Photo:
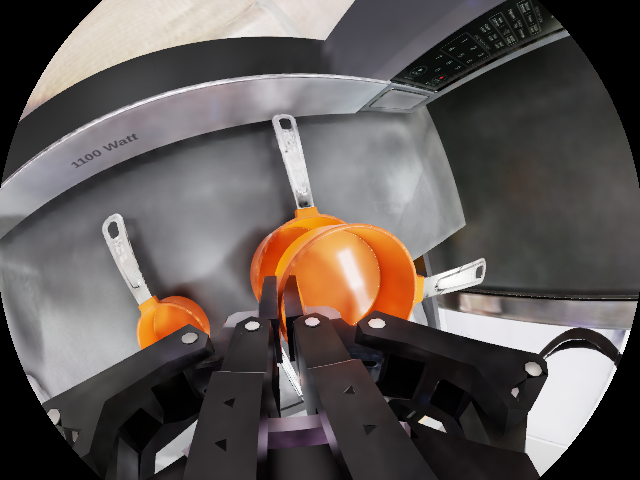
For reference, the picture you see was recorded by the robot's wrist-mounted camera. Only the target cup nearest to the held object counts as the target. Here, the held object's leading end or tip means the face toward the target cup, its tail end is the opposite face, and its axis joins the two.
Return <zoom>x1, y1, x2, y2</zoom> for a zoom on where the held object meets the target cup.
<zoom>220, 170, 450, 400</zoom>
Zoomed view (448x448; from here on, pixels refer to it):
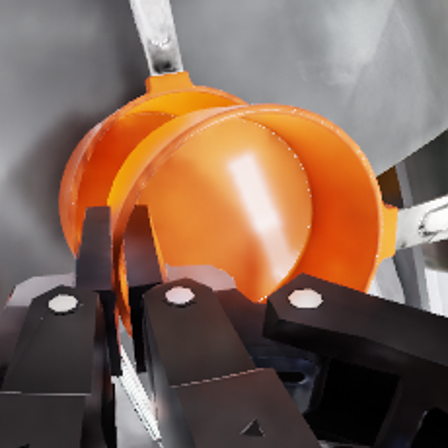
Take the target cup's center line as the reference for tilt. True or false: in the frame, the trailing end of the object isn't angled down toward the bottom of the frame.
False
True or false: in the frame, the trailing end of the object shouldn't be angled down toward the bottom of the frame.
True
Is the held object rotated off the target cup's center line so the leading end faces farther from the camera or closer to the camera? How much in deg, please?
farther, 6°
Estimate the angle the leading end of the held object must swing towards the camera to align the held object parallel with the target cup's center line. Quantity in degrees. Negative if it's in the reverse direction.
6
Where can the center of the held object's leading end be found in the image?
(218, 221)
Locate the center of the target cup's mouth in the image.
(198, 212)
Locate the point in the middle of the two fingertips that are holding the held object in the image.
(118, 243)
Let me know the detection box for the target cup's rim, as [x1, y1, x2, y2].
[78, 92, 294, 328]
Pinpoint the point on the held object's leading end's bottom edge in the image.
(185, 321)
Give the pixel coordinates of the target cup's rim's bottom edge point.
(168, 327)
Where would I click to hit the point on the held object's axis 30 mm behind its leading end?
(258, 254)
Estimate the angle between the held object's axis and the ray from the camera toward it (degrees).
25°
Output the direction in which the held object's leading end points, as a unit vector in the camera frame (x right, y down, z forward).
[-0.28, -0.09, 0.96]
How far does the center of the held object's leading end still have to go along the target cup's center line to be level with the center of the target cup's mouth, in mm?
17 mm
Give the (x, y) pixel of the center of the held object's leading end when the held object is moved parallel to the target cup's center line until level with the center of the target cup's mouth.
(195, 216)
